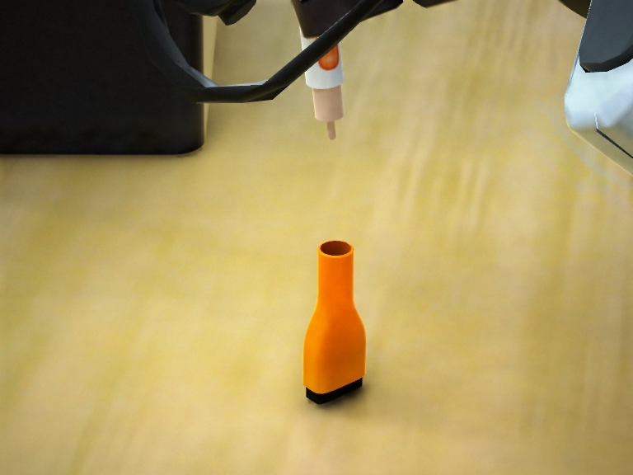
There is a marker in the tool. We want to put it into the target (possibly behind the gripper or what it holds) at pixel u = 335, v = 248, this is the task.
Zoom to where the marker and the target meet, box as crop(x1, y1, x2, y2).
crop(140, 30, 440, 330)
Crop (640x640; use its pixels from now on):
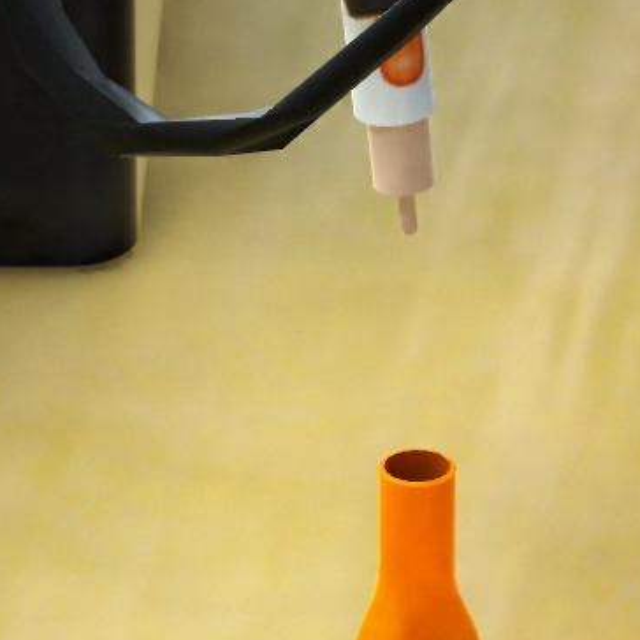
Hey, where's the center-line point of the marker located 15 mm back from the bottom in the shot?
[399, 128]
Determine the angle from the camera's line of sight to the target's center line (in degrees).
61.6 deg
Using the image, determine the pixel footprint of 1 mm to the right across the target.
7.5
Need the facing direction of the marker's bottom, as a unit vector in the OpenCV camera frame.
[0.09, 0.88, 0.46]
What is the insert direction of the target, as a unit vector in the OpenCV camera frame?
[0.00, 0.88, 0.47]
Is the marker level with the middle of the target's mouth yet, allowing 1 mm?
No
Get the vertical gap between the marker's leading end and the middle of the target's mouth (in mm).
35 mm
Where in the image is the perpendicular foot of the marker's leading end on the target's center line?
[419, 225]
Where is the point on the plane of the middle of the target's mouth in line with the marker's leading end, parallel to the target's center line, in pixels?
[407, 476]
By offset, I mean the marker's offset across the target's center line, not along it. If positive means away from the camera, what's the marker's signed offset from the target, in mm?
-3 mm
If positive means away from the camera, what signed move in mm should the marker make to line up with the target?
+3 mm
